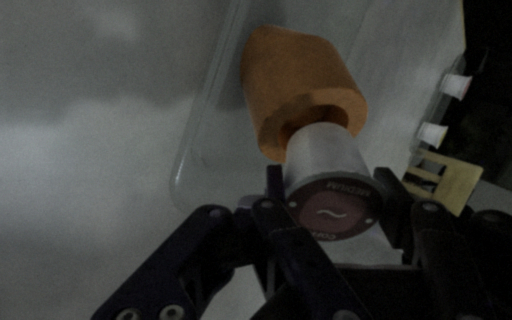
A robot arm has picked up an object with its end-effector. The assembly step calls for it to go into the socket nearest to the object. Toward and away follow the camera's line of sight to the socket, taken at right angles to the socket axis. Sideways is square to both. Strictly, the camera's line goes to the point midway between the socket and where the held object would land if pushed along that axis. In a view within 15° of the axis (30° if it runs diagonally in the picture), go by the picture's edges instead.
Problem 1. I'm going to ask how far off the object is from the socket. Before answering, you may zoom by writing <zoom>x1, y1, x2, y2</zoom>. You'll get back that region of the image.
<zoom>210, 80, 400, 270</zoom>
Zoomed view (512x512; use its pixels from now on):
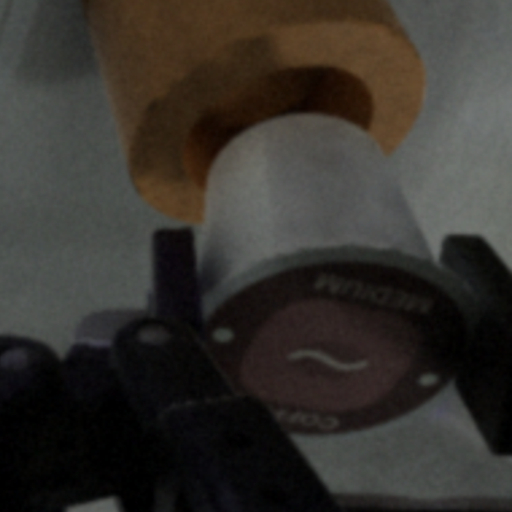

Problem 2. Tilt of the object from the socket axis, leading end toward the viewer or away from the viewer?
away

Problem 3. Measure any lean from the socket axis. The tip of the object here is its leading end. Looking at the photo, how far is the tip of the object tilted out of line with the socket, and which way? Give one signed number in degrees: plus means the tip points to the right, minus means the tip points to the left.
8°

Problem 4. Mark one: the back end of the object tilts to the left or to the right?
left

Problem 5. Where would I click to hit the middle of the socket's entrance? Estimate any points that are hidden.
(278, 137)

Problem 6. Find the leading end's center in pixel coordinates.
(296, 185)

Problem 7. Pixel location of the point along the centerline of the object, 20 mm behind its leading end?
(309, 256)

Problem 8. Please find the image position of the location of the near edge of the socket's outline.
(254, 78)

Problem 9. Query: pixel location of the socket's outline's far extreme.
(298, 186)

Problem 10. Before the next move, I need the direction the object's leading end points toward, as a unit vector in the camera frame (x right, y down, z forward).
[0.02, -0.67, 0.74]

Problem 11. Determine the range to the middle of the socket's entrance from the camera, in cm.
19.6 cm

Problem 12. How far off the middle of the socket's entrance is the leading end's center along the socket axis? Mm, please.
13 mm

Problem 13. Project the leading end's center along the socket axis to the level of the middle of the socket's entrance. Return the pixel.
(276, 136)

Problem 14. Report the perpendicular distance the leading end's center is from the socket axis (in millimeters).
1
